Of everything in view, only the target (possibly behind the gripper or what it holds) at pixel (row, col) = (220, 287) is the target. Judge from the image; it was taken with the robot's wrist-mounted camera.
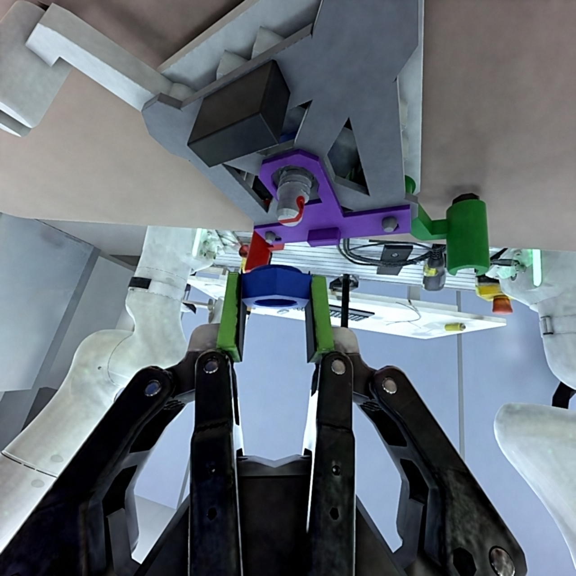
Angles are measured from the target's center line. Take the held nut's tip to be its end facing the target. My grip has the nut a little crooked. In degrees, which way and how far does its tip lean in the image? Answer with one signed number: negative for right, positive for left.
10°
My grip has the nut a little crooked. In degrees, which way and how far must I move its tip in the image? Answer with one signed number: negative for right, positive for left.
-10°
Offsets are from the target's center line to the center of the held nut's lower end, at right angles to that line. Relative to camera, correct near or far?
Far
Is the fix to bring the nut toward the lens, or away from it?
Away from the lens, 9.3 mm.
